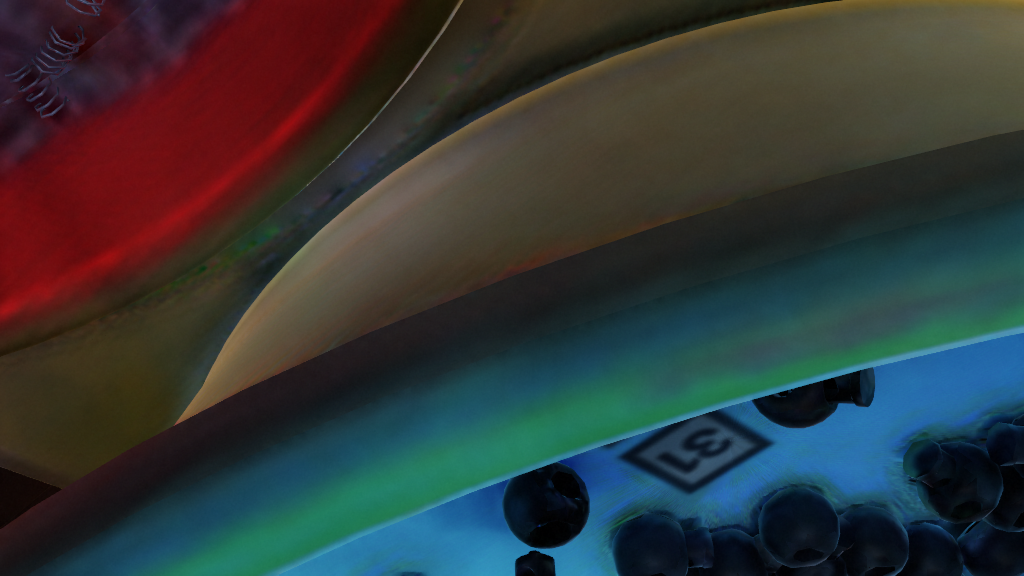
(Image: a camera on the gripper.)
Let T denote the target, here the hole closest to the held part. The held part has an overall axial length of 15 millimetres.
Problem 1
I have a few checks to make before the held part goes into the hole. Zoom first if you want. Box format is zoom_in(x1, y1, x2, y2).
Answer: zoom_in(460, 426, 610, 576)
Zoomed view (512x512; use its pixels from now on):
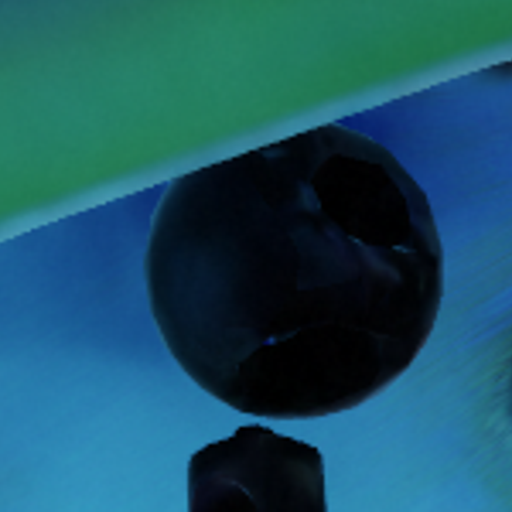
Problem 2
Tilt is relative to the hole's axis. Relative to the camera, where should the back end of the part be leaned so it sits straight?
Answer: Toward the camera
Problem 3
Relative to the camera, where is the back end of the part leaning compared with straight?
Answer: Away from the camera
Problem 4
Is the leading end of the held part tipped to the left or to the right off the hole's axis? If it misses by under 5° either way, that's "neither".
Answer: right
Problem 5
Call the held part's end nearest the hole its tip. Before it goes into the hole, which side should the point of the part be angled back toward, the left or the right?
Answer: It should be angled back toward the left.
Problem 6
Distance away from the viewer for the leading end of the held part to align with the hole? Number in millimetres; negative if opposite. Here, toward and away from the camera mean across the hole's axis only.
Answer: -4.6
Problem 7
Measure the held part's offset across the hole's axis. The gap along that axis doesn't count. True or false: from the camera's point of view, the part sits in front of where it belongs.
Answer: False
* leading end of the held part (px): (253, 433)
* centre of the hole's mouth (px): (312, 367)
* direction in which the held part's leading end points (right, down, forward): [-0.04, -0.76, 0.64]
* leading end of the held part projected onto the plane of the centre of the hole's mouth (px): (250, 418)
